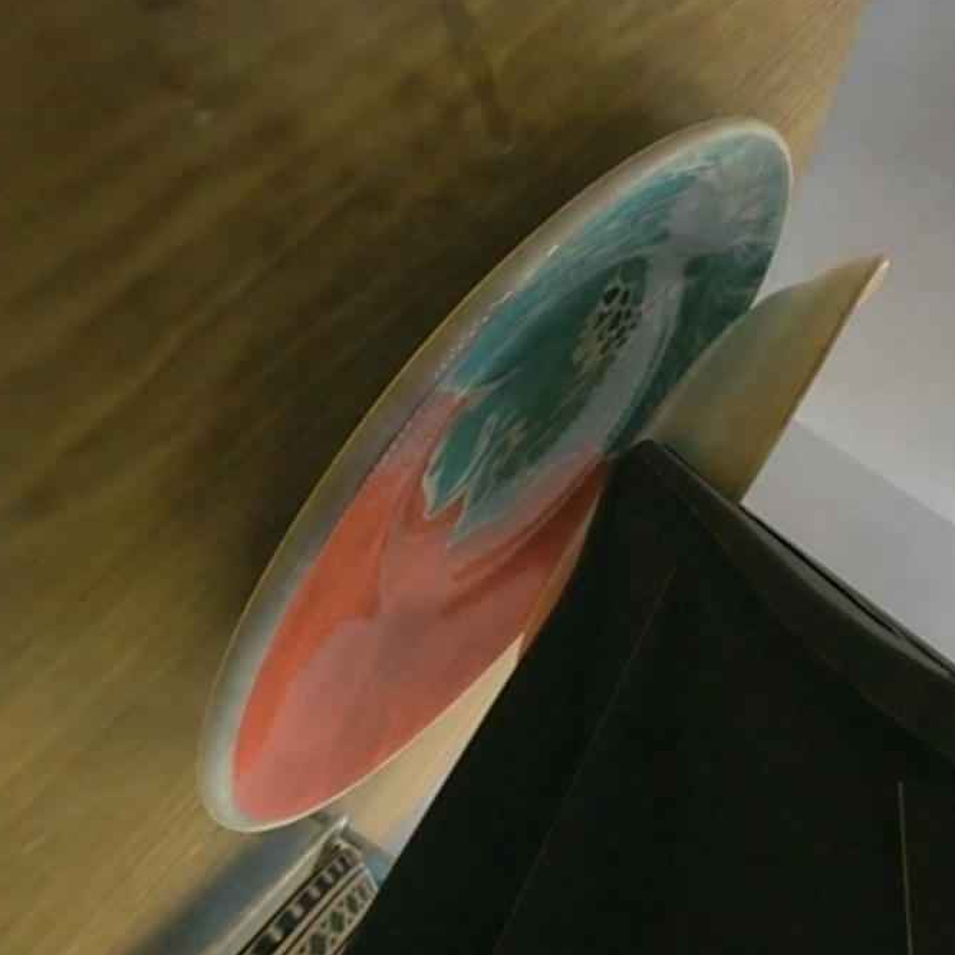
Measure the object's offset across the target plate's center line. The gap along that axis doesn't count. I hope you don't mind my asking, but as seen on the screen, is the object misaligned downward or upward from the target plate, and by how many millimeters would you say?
Upward, 9.3 mm
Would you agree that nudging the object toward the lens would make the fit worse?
No
